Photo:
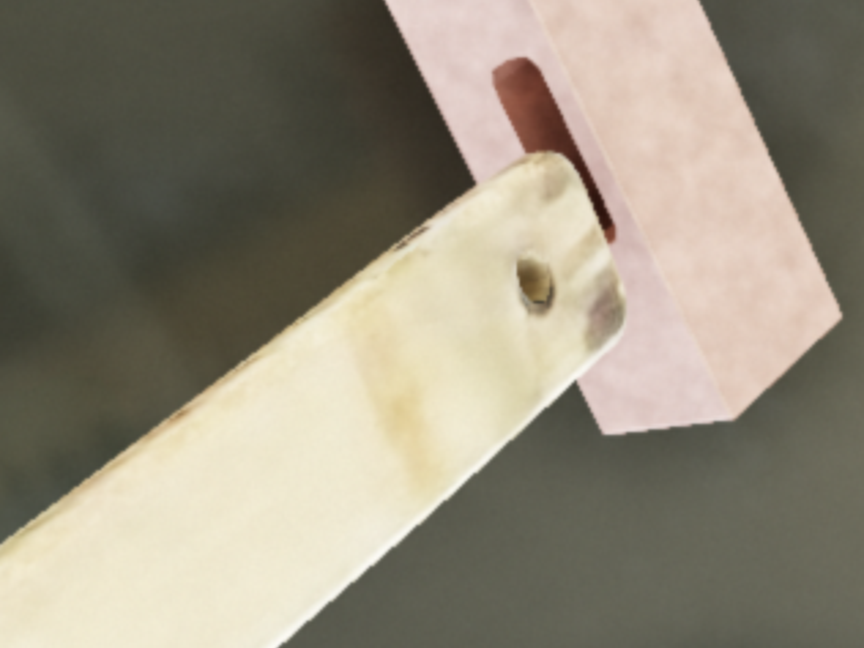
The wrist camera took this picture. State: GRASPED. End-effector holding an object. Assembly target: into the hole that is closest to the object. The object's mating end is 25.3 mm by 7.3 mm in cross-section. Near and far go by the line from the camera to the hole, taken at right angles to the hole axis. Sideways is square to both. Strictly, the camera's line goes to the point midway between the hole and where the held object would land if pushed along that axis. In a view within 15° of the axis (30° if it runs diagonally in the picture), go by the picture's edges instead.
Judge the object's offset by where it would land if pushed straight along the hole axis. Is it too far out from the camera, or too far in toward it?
Too far in toward the camera, 6.0 mm.

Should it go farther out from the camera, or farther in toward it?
Farther out from the camera, 6.0 mm.

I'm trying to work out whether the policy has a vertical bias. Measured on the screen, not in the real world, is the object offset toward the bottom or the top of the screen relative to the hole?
Bottom

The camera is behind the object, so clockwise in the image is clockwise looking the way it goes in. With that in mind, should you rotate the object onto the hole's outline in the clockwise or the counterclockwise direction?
Rotate it in the counterclockwise direction.

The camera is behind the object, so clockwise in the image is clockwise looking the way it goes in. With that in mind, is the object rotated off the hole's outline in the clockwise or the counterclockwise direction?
It's rotated off in the clockwise direction.

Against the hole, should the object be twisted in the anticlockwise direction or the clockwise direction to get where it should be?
anticlockwise

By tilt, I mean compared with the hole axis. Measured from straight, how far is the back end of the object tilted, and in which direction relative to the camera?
10.2°, toward the camera

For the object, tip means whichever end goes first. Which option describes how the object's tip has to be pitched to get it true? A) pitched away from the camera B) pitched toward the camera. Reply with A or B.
B

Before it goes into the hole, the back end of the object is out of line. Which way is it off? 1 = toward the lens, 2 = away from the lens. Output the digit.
1
